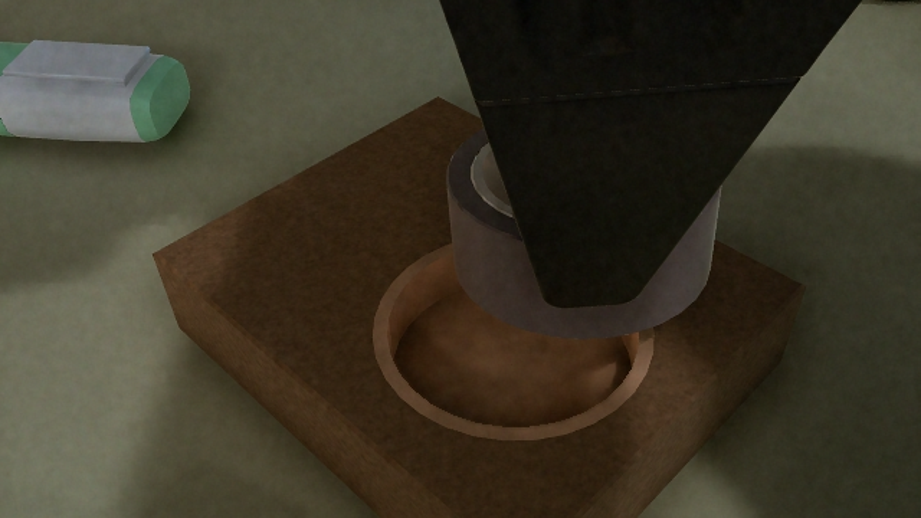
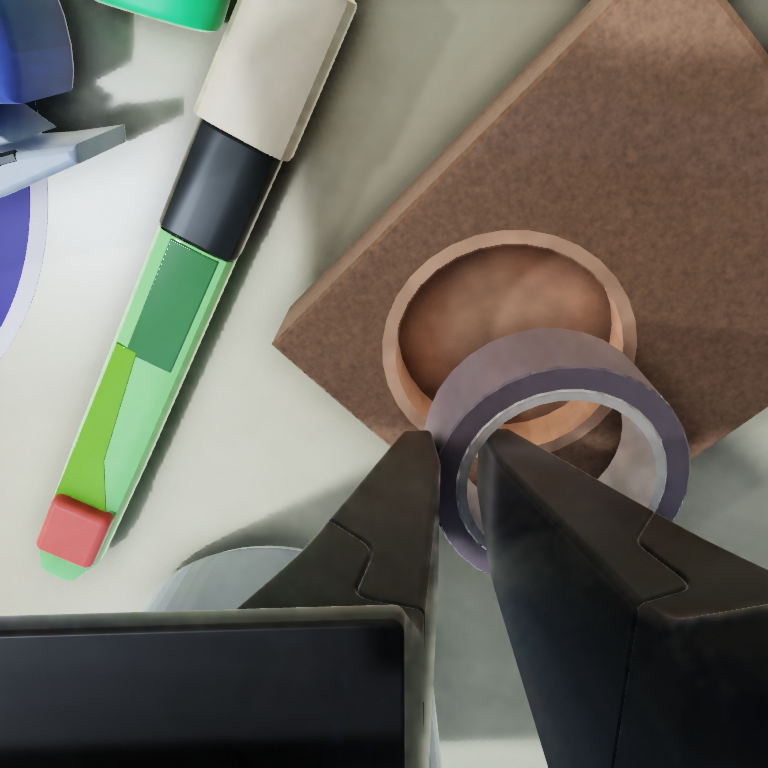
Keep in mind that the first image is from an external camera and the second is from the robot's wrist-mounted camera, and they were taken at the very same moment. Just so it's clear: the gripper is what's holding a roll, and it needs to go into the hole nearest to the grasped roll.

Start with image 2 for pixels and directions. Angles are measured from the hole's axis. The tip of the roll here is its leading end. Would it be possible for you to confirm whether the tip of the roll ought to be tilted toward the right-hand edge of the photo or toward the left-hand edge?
It ought to be tilted toward the right-hand edge.

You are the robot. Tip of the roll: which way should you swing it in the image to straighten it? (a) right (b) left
a

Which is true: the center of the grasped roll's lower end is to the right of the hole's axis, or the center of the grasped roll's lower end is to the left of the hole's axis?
Right

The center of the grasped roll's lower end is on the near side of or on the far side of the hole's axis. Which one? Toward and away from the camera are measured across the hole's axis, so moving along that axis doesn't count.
Far side

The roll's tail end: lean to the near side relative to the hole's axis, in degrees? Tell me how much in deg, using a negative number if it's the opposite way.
1
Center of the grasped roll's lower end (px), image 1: [579, 255]
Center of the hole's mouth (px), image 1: [512, 324]
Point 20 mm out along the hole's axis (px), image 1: [514, 221]
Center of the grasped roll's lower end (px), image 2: [538, 435]
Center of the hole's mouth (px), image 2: [507, 353]
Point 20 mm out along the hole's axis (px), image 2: [519, 412]
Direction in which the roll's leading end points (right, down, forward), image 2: [-0.03, -0.41, 0.91]
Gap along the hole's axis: 0.0093 m
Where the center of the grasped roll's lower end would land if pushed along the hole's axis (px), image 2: [531, 407]
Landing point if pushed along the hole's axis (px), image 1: [575, 301]
